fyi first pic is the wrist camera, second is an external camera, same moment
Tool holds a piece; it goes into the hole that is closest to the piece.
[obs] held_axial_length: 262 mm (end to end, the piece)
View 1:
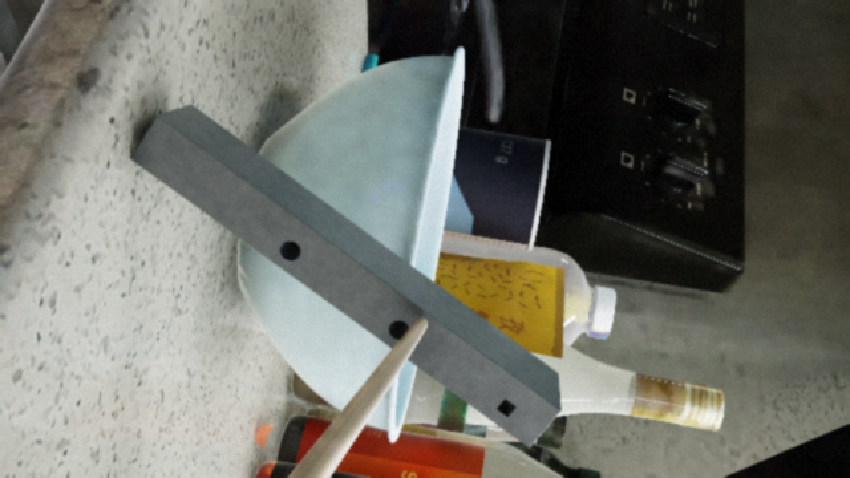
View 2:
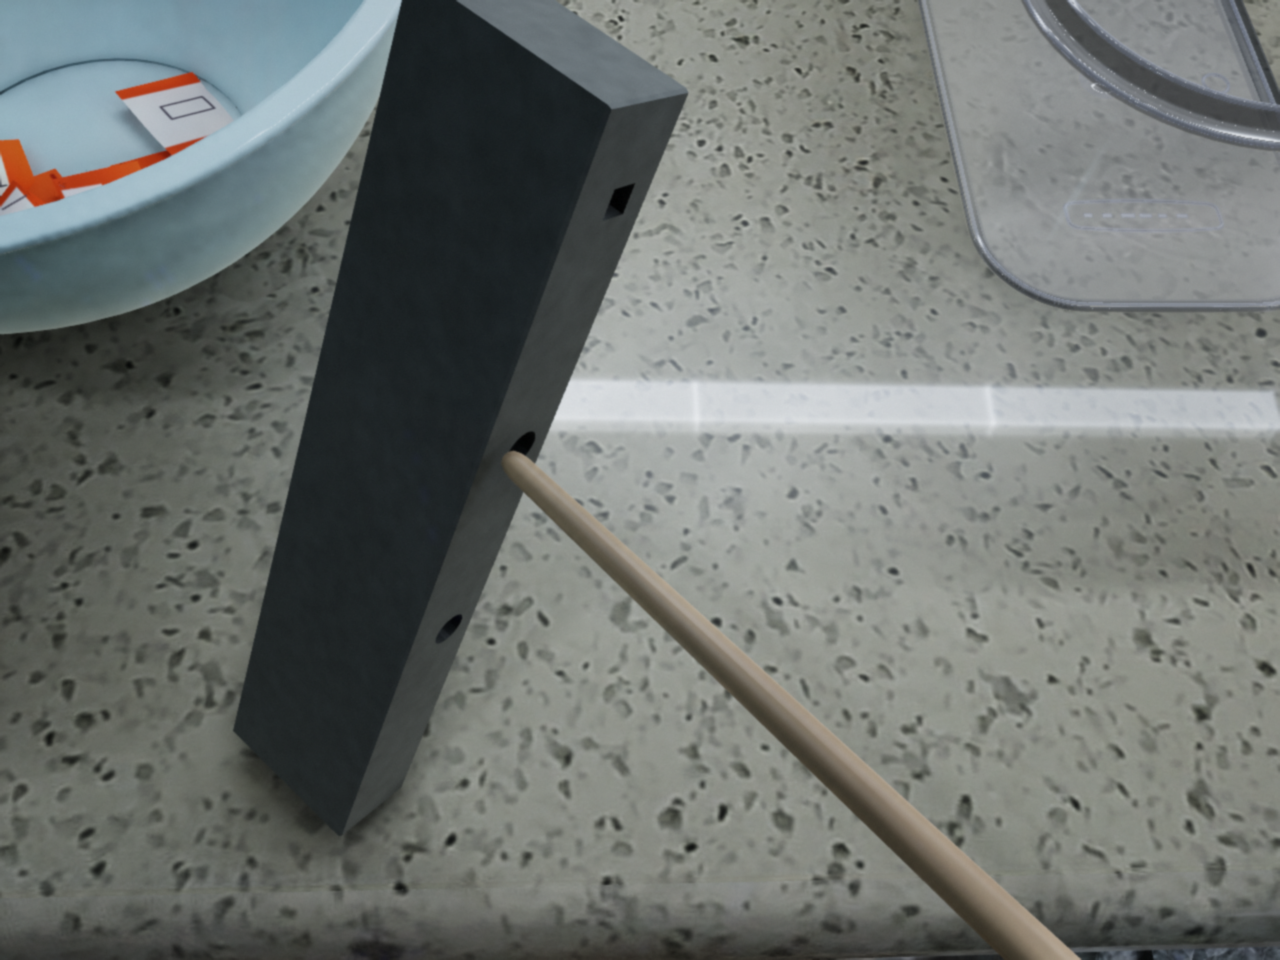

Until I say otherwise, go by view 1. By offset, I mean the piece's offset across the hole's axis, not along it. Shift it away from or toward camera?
Away

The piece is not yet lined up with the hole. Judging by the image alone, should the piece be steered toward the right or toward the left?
Toward the left

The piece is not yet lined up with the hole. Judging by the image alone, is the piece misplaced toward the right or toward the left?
Toward the right

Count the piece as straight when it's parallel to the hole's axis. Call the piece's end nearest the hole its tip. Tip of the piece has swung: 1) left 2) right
2
